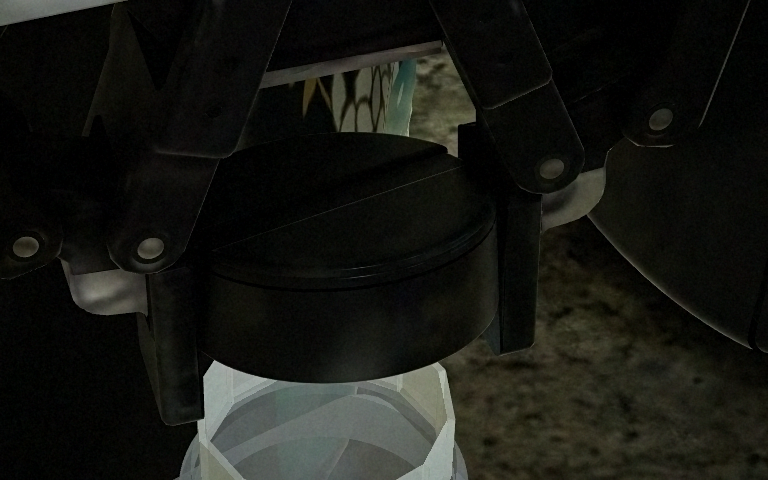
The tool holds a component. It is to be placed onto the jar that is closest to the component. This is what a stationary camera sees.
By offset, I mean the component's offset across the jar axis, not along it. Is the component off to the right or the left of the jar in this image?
The right
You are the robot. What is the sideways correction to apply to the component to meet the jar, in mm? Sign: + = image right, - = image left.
-2.5 mm
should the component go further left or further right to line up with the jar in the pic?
further left
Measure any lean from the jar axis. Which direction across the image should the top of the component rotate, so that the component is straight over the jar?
Right
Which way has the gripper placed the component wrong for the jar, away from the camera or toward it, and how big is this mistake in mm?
Toward the camera, 6.9 mm.
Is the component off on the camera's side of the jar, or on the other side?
the camera's side
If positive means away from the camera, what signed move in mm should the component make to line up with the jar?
+6.9 mm
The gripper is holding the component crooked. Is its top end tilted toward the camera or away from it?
away
